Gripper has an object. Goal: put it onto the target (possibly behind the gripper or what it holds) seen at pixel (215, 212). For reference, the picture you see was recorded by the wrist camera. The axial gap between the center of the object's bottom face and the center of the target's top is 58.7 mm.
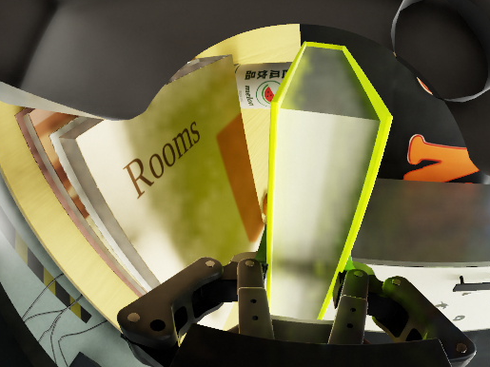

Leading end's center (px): (283, 201)
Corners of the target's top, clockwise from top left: (74, 137), (232, 53), (266, 233), (215, 343)
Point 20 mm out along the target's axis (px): (235, 216)
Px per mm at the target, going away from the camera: 0.6
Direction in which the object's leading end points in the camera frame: [-0.99, -0.12, 0.04]
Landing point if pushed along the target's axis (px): (223, 193)
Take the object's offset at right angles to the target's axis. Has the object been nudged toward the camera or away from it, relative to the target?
Away from it
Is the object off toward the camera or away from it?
away
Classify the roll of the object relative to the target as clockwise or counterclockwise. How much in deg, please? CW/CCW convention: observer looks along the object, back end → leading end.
1° clockwise
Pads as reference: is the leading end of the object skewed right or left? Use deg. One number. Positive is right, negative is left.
-90
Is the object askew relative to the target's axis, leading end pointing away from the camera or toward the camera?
Toward
